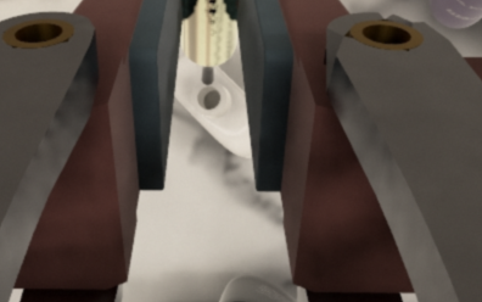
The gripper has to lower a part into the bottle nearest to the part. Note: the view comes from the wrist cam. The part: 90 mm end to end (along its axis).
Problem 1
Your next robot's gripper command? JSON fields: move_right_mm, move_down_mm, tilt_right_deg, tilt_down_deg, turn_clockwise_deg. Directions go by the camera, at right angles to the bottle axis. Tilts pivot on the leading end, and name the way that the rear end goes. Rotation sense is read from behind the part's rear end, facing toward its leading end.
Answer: {"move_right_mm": 0.2, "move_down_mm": 5.9, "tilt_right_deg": -11, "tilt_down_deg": 9, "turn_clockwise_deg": 0}
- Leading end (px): (207, 78)
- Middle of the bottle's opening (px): (208, 98)
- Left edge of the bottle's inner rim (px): (197, 98)
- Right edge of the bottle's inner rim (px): (220, 97)
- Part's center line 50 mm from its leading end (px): (209, 11)
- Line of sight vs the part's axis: 16.8°
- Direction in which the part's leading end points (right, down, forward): [0.00, 0.26, 0.97]

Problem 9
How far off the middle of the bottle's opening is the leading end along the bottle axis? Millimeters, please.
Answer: Can't tell exactly when looking along the axis: about 0 to 12 mm. A look from the side would settle it.
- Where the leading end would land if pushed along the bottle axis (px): (208, 79)
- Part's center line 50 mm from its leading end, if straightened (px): (166, 46)
